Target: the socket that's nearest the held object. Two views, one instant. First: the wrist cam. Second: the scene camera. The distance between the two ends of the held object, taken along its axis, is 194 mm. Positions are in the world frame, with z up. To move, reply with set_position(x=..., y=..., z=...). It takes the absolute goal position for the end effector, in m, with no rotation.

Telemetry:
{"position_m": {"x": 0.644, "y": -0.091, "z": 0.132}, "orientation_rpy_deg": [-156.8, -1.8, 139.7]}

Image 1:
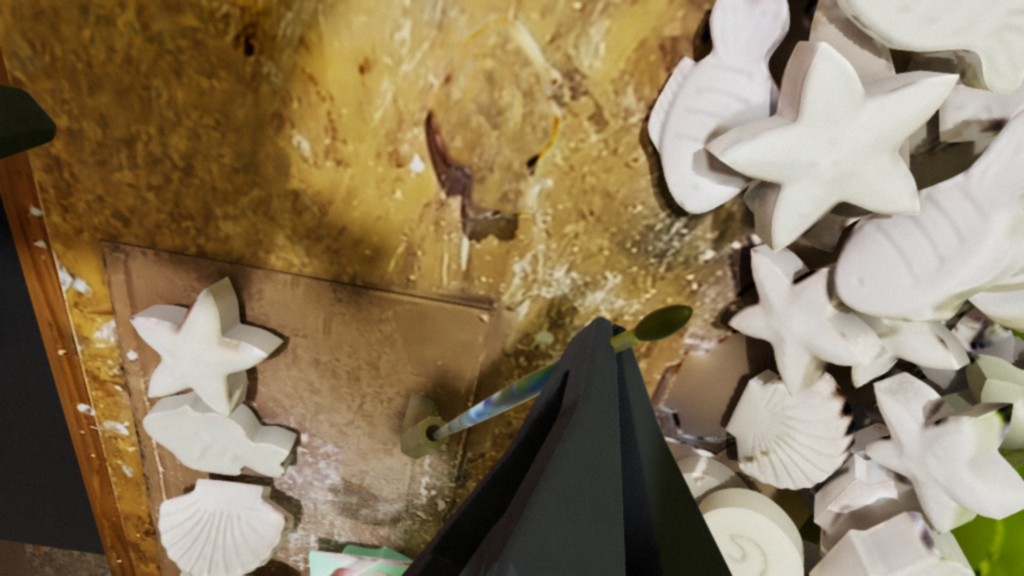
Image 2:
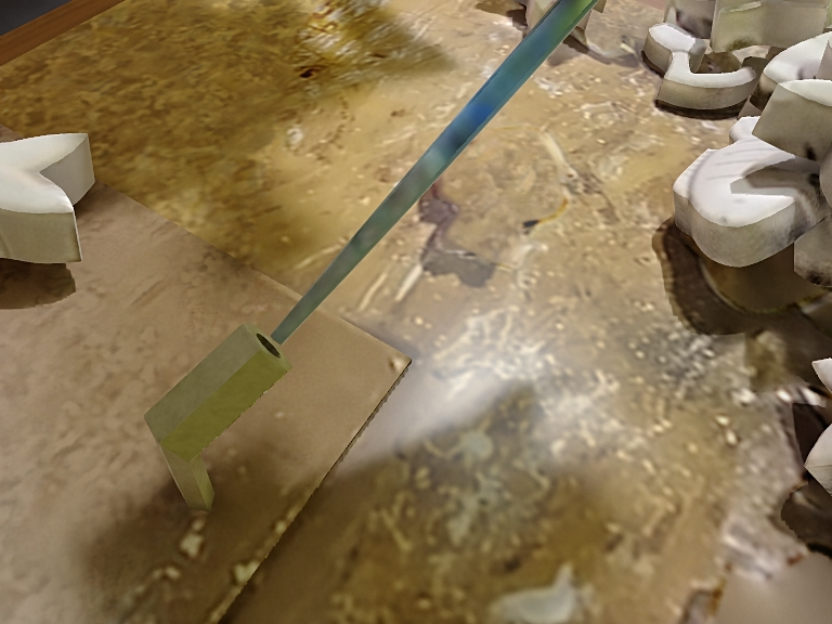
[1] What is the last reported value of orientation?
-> [-156.8, -1.8, 139.7]
